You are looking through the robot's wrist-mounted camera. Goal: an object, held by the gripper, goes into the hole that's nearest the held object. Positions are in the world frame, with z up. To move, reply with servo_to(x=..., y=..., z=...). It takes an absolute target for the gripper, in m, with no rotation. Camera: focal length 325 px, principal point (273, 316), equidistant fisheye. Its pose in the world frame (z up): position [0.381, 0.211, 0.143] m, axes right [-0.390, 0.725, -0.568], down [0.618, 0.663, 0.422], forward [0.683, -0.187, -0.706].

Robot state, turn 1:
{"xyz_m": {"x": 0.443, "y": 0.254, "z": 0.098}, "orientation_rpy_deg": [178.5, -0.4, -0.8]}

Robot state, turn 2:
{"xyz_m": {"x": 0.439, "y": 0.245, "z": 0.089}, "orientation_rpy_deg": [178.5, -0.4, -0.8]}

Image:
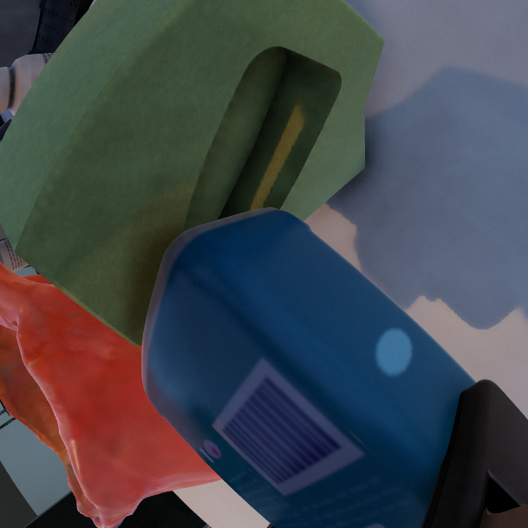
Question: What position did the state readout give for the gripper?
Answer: {"x": 0.439, "y": 0.245, "z": 0.089}
